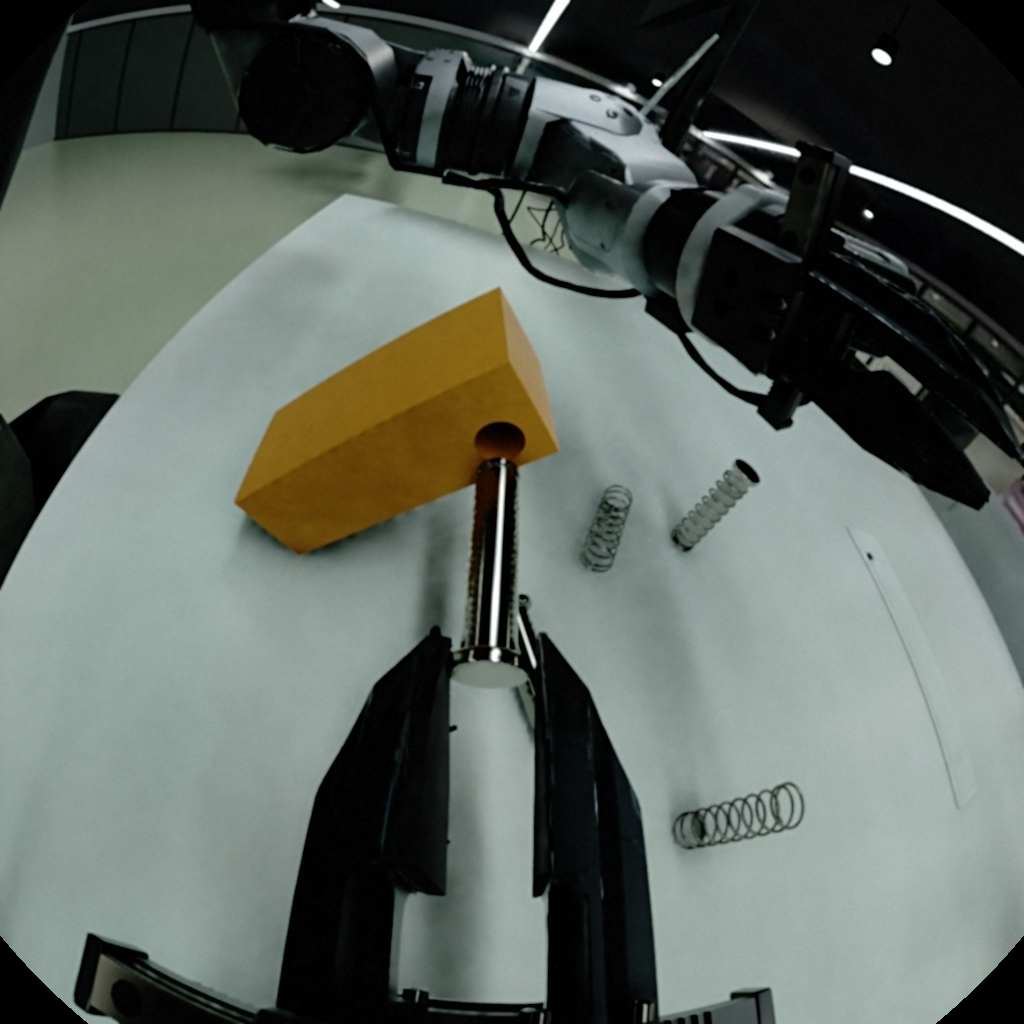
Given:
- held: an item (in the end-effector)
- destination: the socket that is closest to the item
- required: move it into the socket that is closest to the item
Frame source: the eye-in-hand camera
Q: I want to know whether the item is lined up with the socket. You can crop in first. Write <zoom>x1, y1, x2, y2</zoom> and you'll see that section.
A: <zoom>390, 370, 630, 610</zoom>
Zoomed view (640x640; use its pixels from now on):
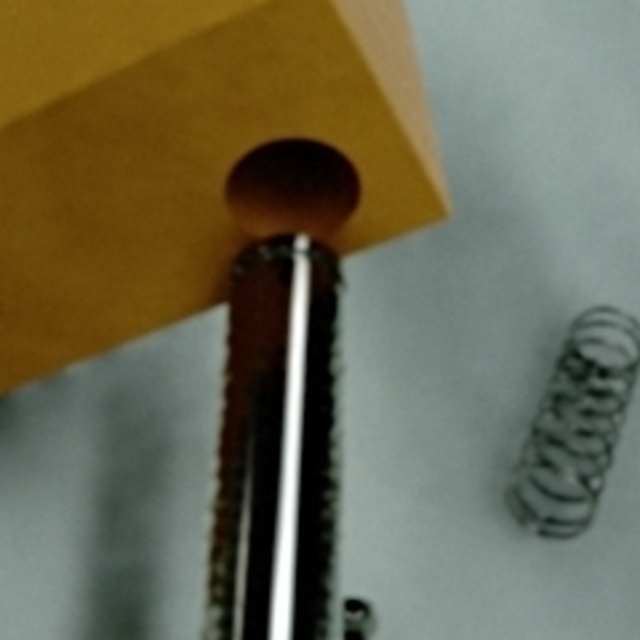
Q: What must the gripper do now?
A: Tilt the item's rear end 5° right, pivoting on its leading end. Move the item 1 mm right and 9 mm toward the camera. Then push it straight in.
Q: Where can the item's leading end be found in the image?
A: [288, 273]
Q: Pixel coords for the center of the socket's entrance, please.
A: [292, 192]
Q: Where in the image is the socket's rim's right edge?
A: [361, 188]
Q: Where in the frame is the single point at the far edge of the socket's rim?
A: [296, 243]
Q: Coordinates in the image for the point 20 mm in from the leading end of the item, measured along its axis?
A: [280, 424]
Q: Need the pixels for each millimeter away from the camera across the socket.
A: 7.6
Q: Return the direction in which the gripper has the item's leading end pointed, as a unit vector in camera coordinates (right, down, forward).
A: [0.02, -0.76, 0.65]
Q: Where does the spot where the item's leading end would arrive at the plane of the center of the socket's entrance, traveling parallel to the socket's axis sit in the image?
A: [287, 255]
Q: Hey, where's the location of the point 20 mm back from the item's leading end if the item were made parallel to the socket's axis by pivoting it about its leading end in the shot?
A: [298, 422]
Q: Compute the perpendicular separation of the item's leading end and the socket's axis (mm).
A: 9
